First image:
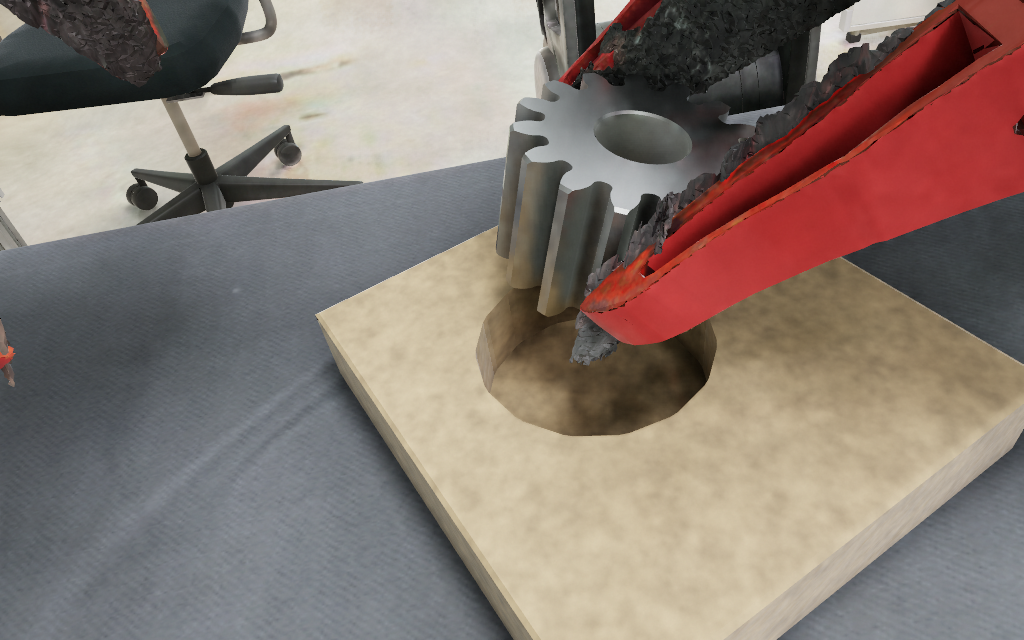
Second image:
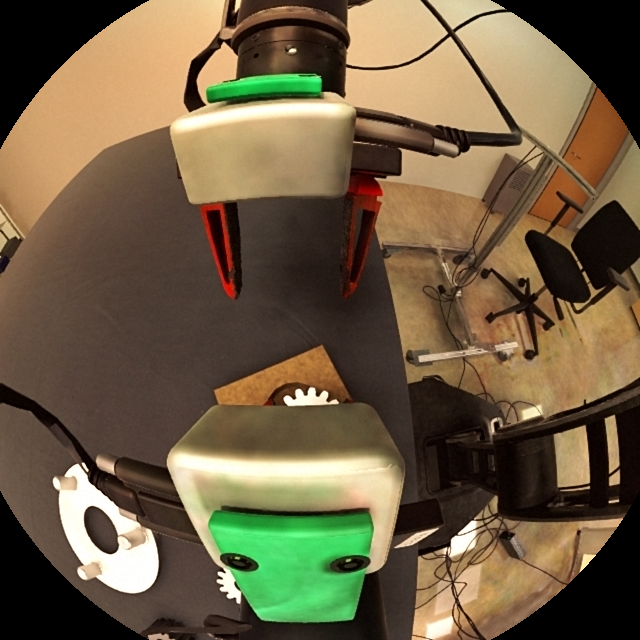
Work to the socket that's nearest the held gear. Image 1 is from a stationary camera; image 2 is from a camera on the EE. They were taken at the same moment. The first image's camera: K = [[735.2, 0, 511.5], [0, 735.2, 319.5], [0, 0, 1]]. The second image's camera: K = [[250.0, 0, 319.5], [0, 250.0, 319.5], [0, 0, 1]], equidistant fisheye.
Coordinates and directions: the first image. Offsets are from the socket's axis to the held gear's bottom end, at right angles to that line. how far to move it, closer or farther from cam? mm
closer, 12.1 mm
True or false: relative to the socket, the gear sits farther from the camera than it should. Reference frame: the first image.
True
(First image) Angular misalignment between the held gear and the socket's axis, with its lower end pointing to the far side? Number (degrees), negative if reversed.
0
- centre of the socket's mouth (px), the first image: [593, 339]
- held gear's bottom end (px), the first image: [611, 257]
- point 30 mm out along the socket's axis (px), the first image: [584, 202]
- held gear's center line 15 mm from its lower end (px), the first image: [628, 189]
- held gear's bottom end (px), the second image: [310, 417]
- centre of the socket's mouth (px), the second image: [295, 410]
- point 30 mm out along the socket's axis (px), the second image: [292, 403]
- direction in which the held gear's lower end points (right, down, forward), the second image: [-0.01, 0.27, 0.96]
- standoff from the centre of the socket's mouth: 8.8 mm
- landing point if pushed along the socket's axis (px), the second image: [310, 418]
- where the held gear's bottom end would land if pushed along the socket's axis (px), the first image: [612, 292]
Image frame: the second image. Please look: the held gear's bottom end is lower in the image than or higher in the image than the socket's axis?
lower
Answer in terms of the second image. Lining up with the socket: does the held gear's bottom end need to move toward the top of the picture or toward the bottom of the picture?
up
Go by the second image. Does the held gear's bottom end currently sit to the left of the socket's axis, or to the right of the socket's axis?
right
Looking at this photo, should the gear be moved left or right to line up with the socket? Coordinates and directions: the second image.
It should be moved left.
